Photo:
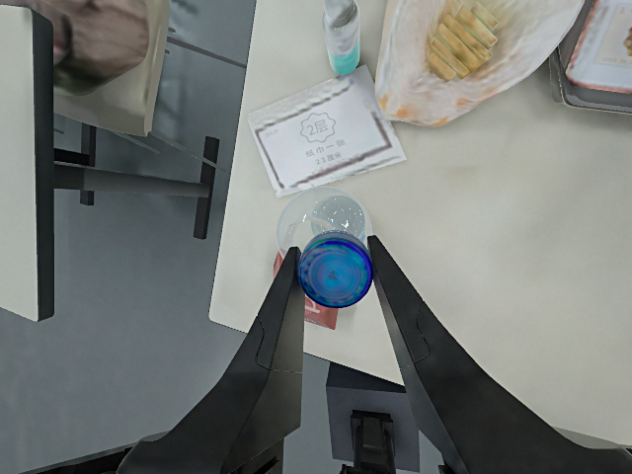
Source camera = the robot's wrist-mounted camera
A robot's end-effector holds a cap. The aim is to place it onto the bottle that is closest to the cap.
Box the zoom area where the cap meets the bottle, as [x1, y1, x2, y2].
[240, 180, 410, 350]
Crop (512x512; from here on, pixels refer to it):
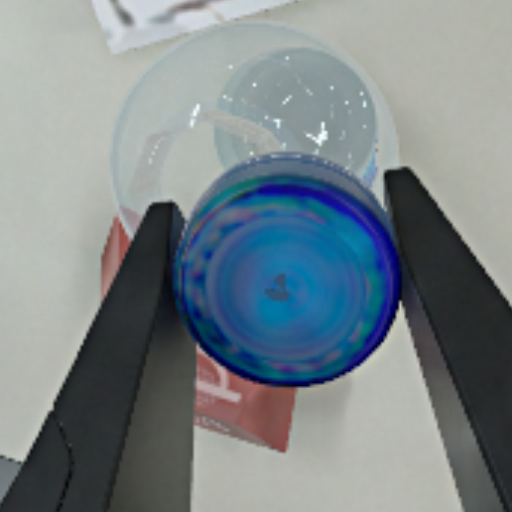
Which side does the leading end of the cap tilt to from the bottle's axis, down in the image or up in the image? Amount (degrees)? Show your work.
Leading end at (288, 249)
10 mm back along its center line: (285, 274)
If it were straight, that would be at (280, 267)
The difference has a component of 6.4 px down in the image
At about 6.69 px/mm, that's 6.4 / 6.69 = 1.0 mm
Its rear end leans asin(1.0 / 10) = 6° that way, so its leading end points up in the image
Answer: Up, 6°
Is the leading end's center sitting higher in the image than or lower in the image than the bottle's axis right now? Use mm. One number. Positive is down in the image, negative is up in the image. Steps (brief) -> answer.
Leading end at (288, 249), bottle at (205, 194)
Gap along the axis ≈ 5.0 mm
Pushed straight on, it lands at (291, 241)
Its miss has a component of 43.2 px down in the image
Scale that way ≈ 5.81 px/mm
Offset = 43.2 / 5.81 = 7.4 mm
Answer: 7.4
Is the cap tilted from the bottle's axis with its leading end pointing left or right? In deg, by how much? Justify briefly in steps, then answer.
Leading end at (288, 249)
10 mm back along its center line: (285, 274)
If it were straight, that would be at (280, 267)
The difference has a component of 5.5 px right
At about 6.92 px/mm, that's 5.5 / 6.92 = 0.8 mm
Its rear end leans asin(0.8 / 10) = 5° that way, so its leading end points left
Answer: Left, 5°
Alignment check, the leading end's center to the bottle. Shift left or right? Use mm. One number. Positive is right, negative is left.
-14.7
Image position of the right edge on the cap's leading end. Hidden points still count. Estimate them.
(391, 251)
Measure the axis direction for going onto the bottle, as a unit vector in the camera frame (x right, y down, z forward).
[0.20, -0.15, 0.97]
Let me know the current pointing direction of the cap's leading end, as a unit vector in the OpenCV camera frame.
[0.12, -0.25, 0.96]
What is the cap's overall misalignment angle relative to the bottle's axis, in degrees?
7°
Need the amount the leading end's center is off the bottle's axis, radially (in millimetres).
16.5 mm
